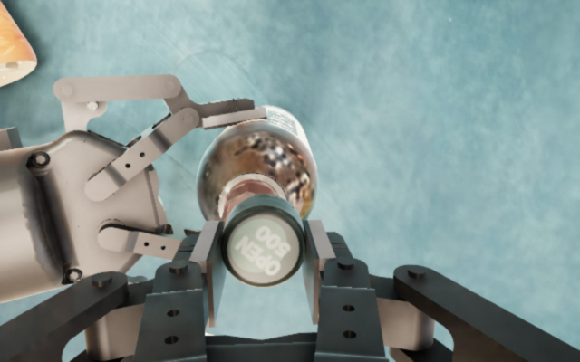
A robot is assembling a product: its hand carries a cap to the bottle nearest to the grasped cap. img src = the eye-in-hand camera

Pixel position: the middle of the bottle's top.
[250, 220]

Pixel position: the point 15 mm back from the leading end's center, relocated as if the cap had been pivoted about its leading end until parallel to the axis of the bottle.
[262, 246]

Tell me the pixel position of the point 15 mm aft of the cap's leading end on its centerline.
[263, 245]

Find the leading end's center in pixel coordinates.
[264, 231]

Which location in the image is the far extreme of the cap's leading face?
[258, 267]

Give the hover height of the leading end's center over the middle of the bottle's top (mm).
13 mm

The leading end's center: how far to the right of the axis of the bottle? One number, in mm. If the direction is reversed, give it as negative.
6

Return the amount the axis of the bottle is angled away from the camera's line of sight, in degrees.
20°

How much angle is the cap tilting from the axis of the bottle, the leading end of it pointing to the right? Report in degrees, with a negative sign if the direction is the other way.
-1

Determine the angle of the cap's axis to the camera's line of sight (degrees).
19°

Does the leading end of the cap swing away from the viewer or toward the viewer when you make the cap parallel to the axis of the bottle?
Toward

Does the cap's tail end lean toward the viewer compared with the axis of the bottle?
Yes
